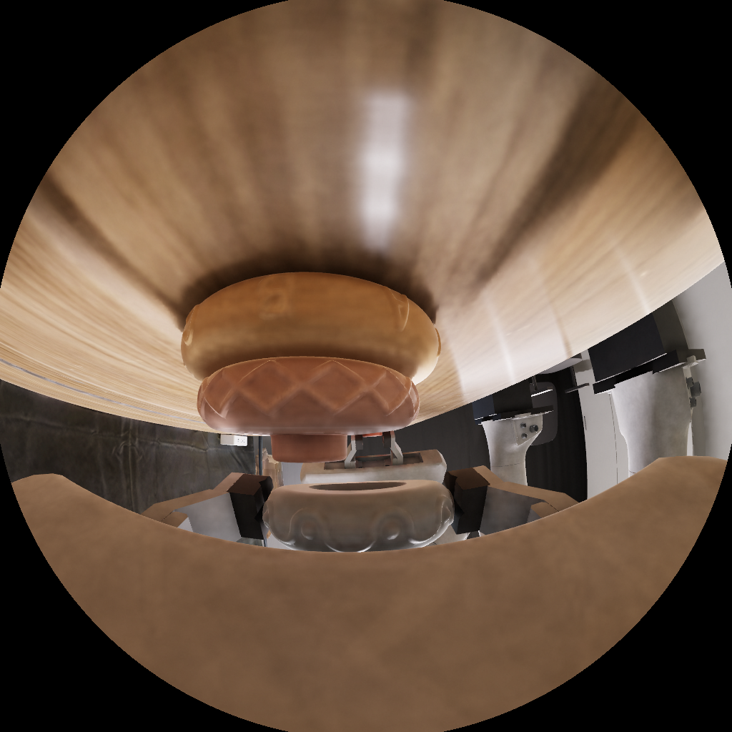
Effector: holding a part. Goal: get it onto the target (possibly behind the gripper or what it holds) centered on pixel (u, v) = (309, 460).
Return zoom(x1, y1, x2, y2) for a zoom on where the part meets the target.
zoom(220, 360, 470, 610)
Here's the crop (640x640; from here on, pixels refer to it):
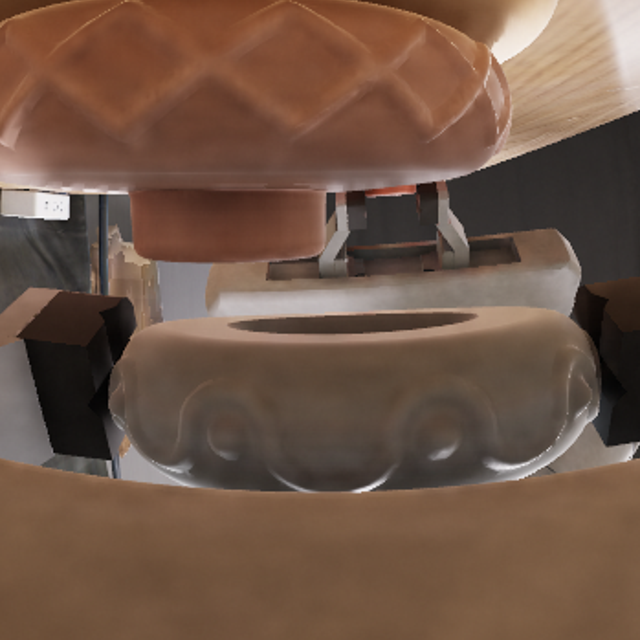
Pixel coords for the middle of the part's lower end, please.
(352, 322)
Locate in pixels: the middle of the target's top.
(229, 257)
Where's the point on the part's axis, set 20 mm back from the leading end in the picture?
(359, 467)
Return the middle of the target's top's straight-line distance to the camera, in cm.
9.1 cm
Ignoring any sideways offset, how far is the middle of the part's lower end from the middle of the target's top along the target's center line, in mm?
8.9 mm
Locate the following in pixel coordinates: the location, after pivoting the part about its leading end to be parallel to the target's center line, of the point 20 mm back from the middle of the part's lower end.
(361, 463)
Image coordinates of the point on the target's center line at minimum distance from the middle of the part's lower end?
(233, 321)
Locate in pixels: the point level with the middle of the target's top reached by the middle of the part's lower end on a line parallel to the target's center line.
(349, 255)
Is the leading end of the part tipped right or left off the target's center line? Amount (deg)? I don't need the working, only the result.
right, 1 degree
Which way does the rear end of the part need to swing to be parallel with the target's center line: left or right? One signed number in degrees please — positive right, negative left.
1
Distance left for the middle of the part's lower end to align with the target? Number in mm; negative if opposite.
15.7
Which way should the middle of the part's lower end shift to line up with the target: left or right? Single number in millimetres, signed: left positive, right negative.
15.7
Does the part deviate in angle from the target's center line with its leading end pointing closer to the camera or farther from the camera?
farther
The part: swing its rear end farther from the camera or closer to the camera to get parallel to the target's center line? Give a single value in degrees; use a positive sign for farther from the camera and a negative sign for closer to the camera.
5
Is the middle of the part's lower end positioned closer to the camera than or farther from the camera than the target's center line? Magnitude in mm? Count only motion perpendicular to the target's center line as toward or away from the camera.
Unclear from this view: probably between 11.0 mm closer and 1.0 mm closer. A closer look or another angle would help.
